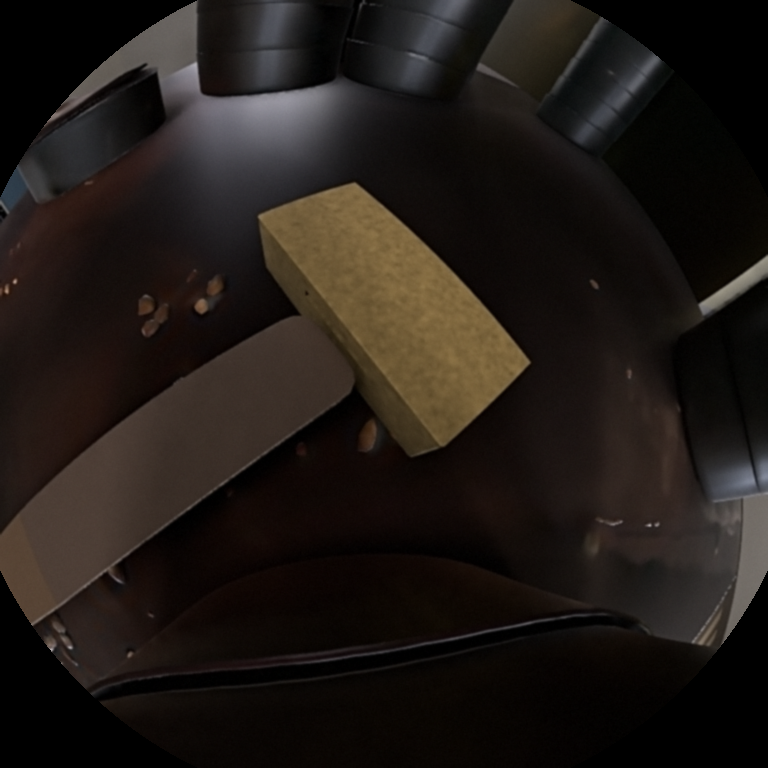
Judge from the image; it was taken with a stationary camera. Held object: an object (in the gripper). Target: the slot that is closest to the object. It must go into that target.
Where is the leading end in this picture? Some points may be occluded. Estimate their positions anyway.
(333, 343)
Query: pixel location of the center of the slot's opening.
(334, 330)
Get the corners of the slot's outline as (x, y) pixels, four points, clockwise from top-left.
(305, 289), (368, 370), (366, 374), (305, 296)
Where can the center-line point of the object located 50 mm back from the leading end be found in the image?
(172, 448)
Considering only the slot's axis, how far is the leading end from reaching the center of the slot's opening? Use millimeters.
2.4 mm
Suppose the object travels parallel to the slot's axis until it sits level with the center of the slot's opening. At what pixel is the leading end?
(340, 339)
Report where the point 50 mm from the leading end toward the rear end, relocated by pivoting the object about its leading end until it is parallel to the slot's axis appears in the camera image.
(178, 447)
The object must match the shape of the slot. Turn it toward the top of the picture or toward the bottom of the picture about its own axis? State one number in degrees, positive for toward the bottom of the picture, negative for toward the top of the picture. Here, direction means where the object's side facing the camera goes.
2
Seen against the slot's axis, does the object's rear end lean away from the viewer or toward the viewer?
toward
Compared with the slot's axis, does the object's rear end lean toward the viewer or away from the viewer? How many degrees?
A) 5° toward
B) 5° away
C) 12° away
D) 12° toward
A
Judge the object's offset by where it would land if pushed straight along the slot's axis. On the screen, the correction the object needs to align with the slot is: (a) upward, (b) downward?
(a) upward
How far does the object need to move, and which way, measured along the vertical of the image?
3.2 mm toward the top
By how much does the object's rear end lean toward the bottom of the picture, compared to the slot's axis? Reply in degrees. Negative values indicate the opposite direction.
-1
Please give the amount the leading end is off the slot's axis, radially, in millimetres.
3.2 mm
